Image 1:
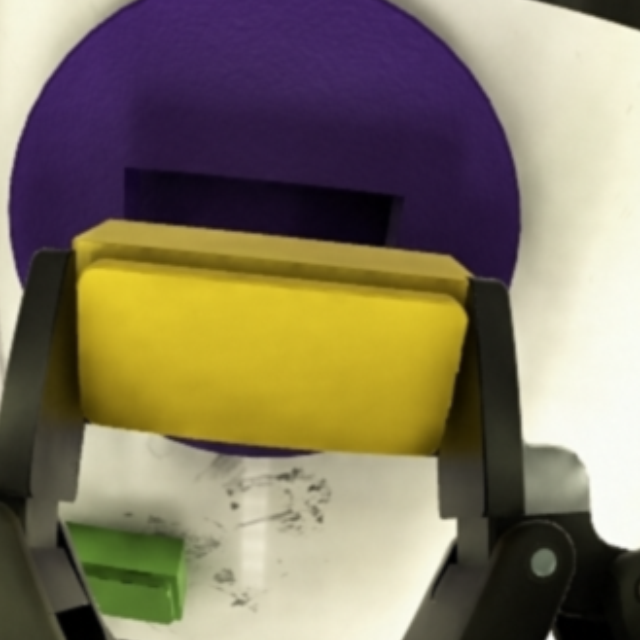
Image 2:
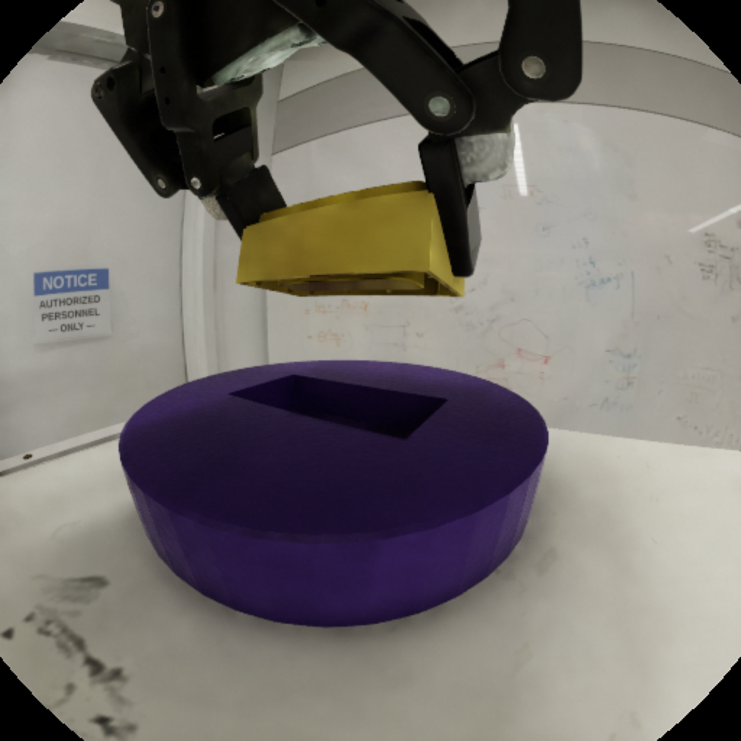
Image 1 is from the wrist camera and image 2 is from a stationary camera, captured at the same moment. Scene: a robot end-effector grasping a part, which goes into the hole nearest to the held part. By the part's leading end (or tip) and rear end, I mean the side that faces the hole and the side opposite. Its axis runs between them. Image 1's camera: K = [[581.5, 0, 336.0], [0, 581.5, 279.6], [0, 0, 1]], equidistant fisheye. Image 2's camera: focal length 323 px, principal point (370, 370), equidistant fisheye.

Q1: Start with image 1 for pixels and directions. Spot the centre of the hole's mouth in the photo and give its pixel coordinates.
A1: (256, 249)
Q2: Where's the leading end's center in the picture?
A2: (271, 319)
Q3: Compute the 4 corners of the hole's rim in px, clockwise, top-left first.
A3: (124, 167), (404, 196), (381, 326), (124, 299)
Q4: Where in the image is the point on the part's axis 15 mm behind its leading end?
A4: (267, 349)
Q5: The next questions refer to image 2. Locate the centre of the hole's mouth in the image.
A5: (332, 397)
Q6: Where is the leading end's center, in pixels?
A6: (344, 286)
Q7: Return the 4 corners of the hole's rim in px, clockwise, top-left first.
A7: (226, 393), (293, 374), (448, 399), (405, 439)
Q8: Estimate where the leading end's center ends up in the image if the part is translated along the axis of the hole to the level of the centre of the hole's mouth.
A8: (345, 400)
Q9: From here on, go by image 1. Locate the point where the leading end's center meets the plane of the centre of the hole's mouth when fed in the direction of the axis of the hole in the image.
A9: (278, 252)
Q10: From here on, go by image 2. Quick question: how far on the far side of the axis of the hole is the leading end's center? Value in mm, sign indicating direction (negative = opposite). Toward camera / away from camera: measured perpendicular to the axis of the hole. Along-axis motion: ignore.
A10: -3
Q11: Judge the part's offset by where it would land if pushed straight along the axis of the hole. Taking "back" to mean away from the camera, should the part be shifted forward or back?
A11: back
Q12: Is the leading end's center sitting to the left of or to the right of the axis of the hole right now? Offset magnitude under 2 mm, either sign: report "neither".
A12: right
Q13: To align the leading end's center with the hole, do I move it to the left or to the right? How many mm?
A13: 4 mm left
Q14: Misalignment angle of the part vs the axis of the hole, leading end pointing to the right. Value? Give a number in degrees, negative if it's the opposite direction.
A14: -5.1
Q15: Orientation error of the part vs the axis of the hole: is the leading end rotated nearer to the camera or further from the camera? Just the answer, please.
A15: nearer
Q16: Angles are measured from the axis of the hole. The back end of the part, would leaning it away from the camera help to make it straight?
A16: No
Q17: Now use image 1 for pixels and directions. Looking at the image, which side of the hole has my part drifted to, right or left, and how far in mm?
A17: Right, 5 mm
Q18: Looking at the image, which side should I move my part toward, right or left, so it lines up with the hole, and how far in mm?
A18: Left, 5 mm
